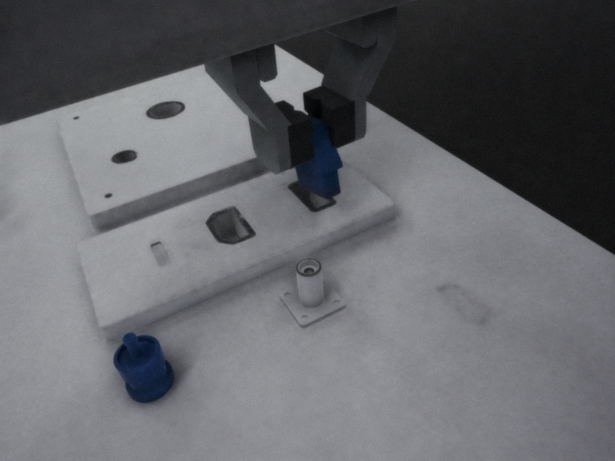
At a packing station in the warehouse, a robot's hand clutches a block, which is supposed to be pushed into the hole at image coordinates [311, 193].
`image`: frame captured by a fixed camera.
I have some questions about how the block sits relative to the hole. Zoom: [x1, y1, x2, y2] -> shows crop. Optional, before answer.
[230, 80, 410, 260]
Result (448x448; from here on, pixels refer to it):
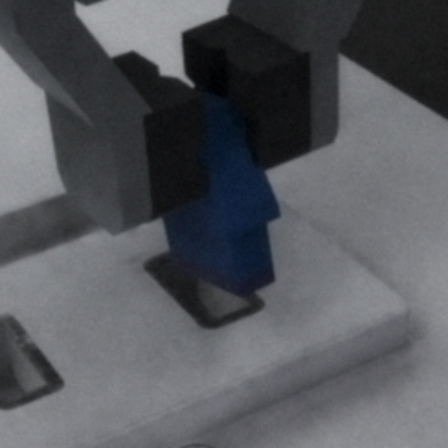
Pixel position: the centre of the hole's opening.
(202, 283)
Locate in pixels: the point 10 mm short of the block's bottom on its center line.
(211, 213)
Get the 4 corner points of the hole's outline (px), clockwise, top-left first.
(155, 264), (194, 249), (252, 304), (211, 320)
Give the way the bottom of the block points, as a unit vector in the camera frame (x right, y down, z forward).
[0.18, 0.85, 0.50]
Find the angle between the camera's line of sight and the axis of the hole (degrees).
54
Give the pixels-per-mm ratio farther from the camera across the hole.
3.5
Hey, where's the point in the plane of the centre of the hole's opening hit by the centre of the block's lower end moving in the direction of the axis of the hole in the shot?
(228, 335)
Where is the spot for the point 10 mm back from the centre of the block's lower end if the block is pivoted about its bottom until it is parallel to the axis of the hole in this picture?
(218, 217)
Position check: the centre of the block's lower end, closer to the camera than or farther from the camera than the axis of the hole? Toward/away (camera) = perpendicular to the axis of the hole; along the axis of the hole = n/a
closer
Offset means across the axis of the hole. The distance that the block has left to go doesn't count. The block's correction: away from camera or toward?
Away from the camera.
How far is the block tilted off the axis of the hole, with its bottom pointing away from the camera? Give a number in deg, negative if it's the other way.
-9
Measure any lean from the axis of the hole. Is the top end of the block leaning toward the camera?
No
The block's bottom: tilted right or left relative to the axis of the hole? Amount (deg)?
5° right
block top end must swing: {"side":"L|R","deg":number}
{"side":"R","deg":5}
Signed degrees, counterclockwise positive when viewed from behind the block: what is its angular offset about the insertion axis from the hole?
+7
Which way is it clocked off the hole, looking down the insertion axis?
Counterclockwise
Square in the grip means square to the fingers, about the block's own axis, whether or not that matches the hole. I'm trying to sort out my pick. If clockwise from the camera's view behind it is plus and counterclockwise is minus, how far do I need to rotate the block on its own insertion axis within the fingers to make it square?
2°
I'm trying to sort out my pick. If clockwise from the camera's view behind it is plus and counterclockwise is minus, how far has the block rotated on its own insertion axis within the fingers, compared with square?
-2°
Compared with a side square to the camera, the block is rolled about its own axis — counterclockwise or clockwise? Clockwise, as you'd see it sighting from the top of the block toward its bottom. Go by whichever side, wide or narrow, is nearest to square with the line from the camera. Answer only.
counterclockwise
